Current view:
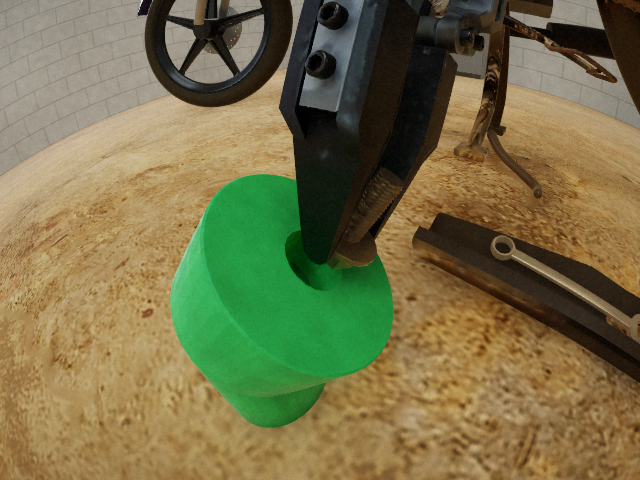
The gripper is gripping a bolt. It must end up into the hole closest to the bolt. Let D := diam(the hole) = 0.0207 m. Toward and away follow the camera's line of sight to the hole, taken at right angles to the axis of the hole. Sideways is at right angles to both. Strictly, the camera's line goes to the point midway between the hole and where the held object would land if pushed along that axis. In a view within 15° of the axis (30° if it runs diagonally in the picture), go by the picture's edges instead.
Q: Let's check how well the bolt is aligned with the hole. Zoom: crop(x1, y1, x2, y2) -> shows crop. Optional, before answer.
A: crop(250, 120, 480, 350)
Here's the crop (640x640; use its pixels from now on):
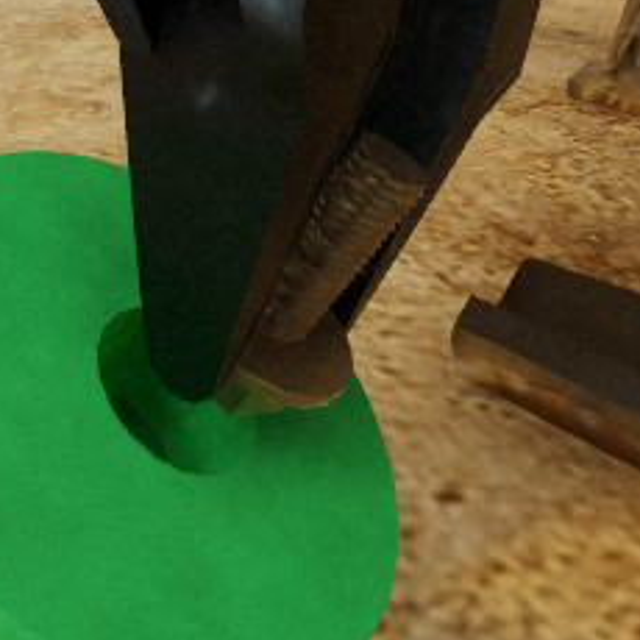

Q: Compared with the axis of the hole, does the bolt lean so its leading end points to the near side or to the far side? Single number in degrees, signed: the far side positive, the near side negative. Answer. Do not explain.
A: 1.0

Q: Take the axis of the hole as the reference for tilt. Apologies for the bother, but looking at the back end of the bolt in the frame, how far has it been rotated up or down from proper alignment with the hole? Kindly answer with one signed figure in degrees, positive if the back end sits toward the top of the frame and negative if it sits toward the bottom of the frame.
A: +8.9°
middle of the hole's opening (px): (181,387)
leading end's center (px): (229,369)
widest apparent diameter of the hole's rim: 197 px
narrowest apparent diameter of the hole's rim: 127 px
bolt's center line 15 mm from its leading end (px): (313,264)
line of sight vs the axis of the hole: 50.4°
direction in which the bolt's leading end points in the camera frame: [-0.48, 0.65, 0.59]
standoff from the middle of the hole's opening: 6.6 mm
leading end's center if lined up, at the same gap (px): (219,354)
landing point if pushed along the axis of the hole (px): (190,401)
